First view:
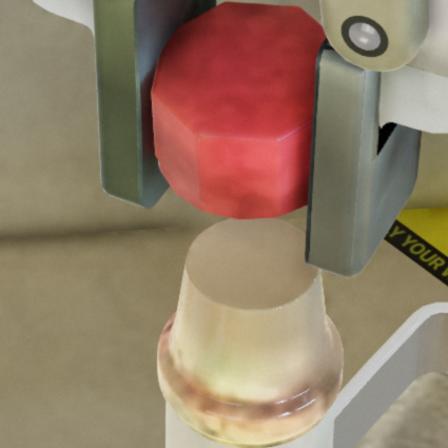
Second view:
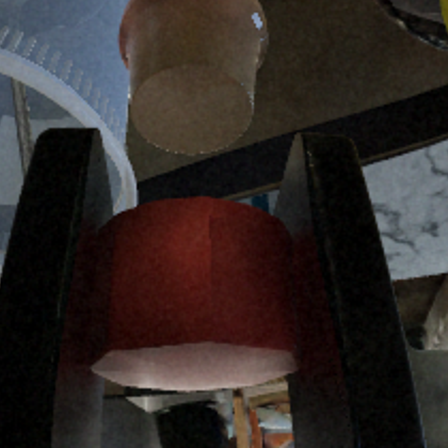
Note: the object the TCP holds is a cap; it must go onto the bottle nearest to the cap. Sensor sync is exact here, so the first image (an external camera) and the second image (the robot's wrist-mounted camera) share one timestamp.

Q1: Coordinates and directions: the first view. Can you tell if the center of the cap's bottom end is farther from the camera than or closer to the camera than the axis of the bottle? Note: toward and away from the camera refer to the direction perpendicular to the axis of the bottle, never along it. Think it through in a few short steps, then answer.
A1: The first view: leading end at (252,147), bottle at (252,261)
The second view: leading end at (192,252), bottle at (191,113)
Let g be the gap along the axis, d the offset away from the first view's camera, and s the offset to the right in the first view
s ≈ -0.4 mm
In the first view it looks 14.6 mm out along the axis: 0.7 g + 0.71 d = 14.6
In the second view it looks 16.6 mm out along the axis: 0.67 g - 0.68 d - 0.3 s = 16.6
Solving: g = 22.7 mm, d = -1.8 mm
So: Closer

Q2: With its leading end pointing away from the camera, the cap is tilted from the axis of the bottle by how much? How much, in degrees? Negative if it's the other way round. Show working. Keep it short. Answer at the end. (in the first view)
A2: If it were straight, the cap would be seen about 47° from end-on
It's seen about 43° from end-on
Its tail end leans 47 - 43 = 4° closer to the camera, so its leading end points farther from the camera
So: 4

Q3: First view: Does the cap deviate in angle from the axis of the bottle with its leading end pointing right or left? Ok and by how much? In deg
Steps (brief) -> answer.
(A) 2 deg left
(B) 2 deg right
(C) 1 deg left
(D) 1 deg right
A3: Leading end at (252,147)
10 mm back along its center line: (250,93)
If it were straight, that would be at (253,88)
The difference has a component of 2.2 px left
At about 8.0 px/mm, that's 2.2 / 8.0 = 0.3 mm
Its tail end leans asin(0.3 / 10) = 2° that way, so its leading end points right
So: B

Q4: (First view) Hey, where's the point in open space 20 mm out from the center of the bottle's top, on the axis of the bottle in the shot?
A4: (255,153)

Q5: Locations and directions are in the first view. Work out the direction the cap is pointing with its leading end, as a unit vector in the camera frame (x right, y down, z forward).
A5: [0.03, 0.67, 0.74]

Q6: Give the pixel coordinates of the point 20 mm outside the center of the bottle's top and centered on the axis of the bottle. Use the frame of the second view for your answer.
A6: (190,225)

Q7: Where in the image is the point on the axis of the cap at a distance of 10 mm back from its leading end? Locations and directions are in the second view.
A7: (194,331)

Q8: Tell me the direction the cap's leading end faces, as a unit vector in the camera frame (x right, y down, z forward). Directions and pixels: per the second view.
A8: [-0.06, -0.89, 0.45]

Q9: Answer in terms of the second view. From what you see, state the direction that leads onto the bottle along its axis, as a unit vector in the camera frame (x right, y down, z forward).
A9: [-0.06, -0.85, 0.53]

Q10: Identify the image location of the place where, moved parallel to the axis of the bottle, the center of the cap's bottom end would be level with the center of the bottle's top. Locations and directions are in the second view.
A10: (193,122)

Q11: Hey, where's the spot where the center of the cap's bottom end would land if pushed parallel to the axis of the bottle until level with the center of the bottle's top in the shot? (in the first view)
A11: (249,271)
